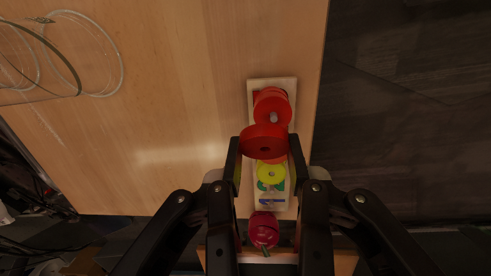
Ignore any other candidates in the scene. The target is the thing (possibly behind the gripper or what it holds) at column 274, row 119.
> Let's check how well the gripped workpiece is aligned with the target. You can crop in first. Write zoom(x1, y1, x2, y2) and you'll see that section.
zoom(220, 80, 320, 180)
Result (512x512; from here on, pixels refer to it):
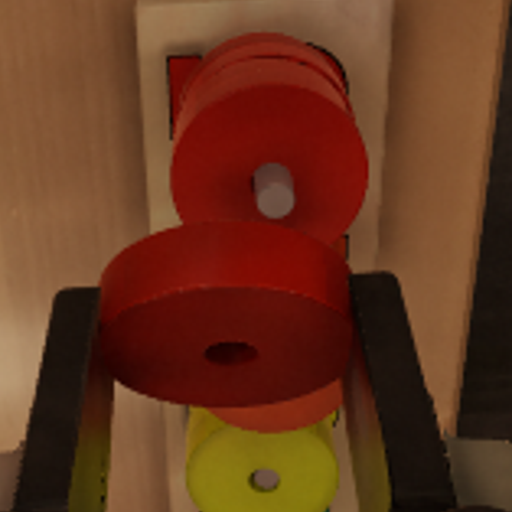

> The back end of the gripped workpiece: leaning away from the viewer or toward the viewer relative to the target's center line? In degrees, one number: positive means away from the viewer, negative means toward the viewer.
+30

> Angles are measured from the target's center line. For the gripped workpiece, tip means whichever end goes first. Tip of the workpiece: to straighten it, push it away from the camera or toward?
Away

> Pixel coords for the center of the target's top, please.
[276, 202]

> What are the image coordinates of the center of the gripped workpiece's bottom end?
[224, 292]

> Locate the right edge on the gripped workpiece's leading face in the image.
[354, 285]

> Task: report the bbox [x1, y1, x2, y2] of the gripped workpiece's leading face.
[97, 218, 354, 351]

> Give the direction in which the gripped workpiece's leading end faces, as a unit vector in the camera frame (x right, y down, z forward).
[0.03, -0.86, 0.51]

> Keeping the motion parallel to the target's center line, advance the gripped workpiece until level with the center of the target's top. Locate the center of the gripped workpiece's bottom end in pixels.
[223, 201]

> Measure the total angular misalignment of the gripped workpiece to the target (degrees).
30°
